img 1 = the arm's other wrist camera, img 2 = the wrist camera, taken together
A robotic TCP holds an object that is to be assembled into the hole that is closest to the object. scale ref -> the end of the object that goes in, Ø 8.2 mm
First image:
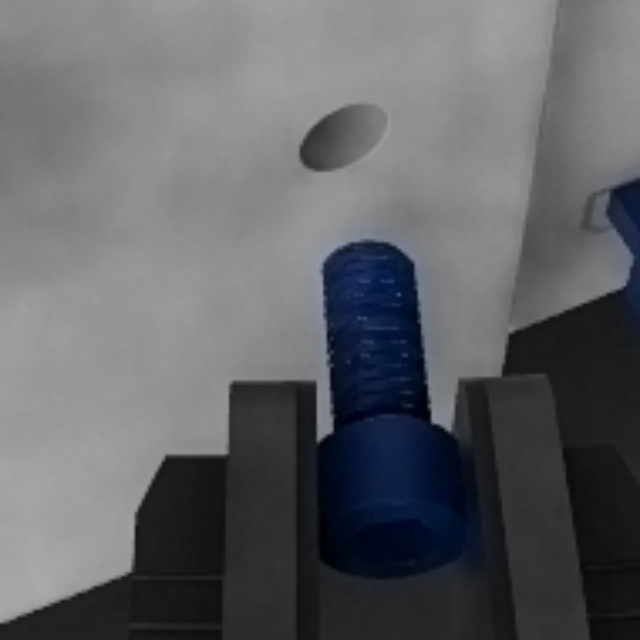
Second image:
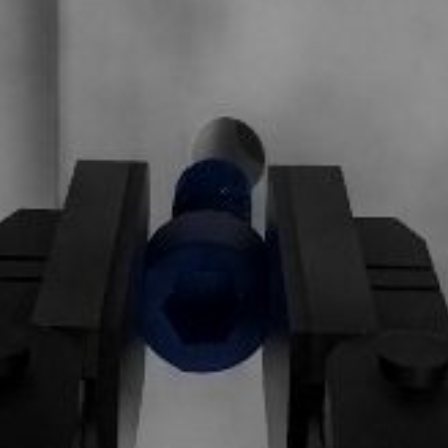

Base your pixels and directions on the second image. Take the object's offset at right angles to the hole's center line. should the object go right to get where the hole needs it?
no

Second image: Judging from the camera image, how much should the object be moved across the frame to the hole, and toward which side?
4.3 mm toward the left

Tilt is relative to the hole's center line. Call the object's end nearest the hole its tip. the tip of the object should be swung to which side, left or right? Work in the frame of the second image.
right

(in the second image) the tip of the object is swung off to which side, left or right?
left

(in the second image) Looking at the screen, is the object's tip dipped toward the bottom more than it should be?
No
